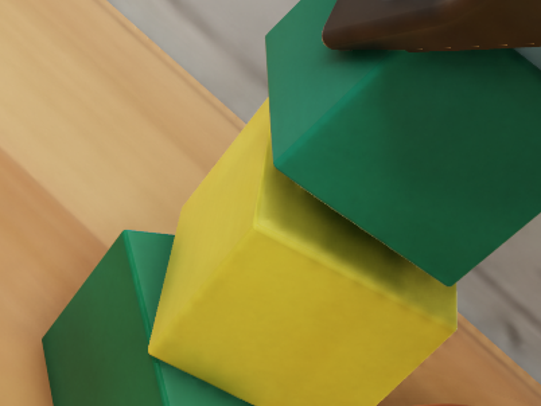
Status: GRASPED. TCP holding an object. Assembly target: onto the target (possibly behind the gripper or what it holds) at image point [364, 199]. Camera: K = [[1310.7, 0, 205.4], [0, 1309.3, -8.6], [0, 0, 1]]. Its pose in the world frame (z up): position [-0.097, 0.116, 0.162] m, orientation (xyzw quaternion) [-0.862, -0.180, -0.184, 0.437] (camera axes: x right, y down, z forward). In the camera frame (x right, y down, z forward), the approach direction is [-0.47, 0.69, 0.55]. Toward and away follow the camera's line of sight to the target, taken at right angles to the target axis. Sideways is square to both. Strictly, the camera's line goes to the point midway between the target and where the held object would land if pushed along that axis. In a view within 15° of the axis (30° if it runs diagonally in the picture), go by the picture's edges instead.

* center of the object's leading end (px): (351, 157)
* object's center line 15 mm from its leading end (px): (433, 81)
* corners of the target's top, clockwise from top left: (278, 80), (458, 176), (460, 331), (253, 225)
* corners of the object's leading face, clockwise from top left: (262, 35), (417, 147), (449, 291), (270, 169)
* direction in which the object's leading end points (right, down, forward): [-0.64, 0.67, 0.38]
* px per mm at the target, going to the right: 7.8
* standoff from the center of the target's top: 5 mm
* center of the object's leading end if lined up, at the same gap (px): (385, 176)
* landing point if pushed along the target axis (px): (331, 180)
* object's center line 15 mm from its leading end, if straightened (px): (417, 81)
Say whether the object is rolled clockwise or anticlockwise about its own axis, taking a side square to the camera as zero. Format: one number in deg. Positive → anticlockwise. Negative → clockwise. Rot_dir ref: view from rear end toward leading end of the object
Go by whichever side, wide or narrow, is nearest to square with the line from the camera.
+30
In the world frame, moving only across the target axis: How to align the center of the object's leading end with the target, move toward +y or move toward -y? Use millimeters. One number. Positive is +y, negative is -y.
0
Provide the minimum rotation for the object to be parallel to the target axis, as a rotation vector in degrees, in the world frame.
[9, -10, 0]
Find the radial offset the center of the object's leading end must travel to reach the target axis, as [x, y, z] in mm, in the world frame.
[5.1, -0.2, 0.0]
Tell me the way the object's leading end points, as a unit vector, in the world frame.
[-0.17, -0.15, -0.97]
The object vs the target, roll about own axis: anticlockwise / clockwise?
anticlockwise
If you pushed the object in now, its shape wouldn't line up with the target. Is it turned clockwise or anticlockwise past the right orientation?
It's turned anticlockwise past it.
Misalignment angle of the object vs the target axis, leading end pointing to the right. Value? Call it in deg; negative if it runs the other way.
-6
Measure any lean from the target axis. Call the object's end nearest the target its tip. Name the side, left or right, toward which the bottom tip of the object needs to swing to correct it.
right
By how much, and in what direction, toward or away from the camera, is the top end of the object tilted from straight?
12° away from the camera
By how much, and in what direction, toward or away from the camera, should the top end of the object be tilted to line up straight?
12° toward the camera
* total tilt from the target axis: 13 degrees
